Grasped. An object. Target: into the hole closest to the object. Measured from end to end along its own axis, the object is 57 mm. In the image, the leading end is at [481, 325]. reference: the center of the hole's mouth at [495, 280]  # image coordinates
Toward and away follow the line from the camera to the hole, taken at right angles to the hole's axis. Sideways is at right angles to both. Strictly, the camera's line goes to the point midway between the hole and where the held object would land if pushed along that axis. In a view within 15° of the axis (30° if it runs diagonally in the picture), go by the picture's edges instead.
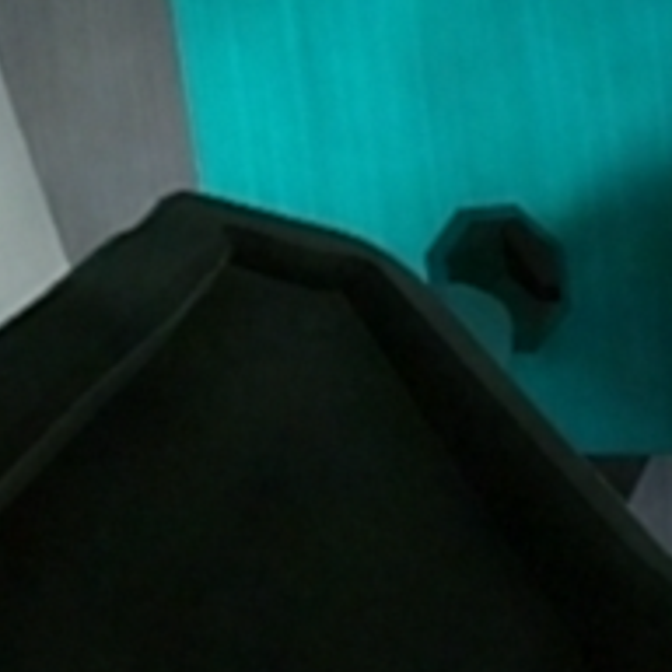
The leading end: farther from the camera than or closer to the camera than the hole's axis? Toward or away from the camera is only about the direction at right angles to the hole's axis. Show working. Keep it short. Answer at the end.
Leading end at [481, 325], hole at [495, 280]
Gap along the axis ≈ 0.6 mm
Pushed straight in, it lands at [485, 323]
Its miss has a component of 30.4 px farther from the camera
Scale that way ≈ 11.76 px/mm
Offset = 30.4 / 11.76 = 2.6 mm
Final answer: farther
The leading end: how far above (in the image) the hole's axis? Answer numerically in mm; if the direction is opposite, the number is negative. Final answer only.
-2.4
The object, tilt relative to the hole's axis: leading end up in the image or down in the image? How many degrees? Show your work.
Leading end at [481, 325]
10 mm back along its center line: [426, 357]
If it were straight, that would be at [424, 360]
The difference has a component of 1.7 px up in the image
At about 14.35 px/mm, that's 1.7 / 14.35 = 0.1 mm
Its tail end leans asin(0.1 / 10) = 1° that way, so its leading end points down in the image
Final answer: 1° down
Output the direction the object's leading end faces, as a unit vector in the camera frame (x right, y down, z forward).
[0.49, -0.11, 0.86]
